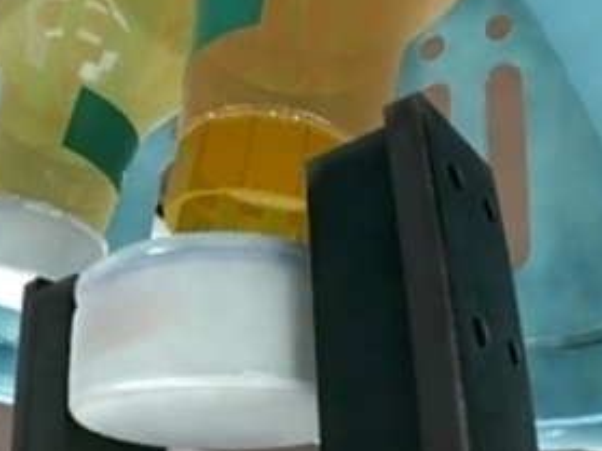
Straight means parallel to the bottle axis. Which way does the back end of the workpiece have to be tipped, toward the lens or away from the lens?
Away from the lens
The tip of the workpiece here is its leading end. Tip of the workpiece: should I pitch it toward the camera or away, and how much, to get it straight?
Toward, 6°
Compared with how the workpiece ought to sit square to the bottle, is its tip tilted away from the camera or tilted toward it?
Away from the camera
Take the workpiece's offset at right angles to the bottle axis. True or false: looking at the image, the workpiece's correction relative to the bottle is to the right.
True
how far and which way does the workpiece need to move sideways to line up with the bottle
4.1 mm right
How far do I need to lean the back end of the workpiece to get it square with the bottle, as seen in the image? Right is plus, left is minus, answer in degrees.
-10°
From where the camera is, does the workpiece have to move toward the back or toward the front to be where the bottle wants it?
back
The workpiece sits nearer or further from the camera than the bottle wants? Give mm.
Nearer, 14.8 mm.
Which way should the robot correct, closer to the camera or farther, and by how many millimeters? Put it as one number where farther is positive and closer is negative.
+14.8 mm
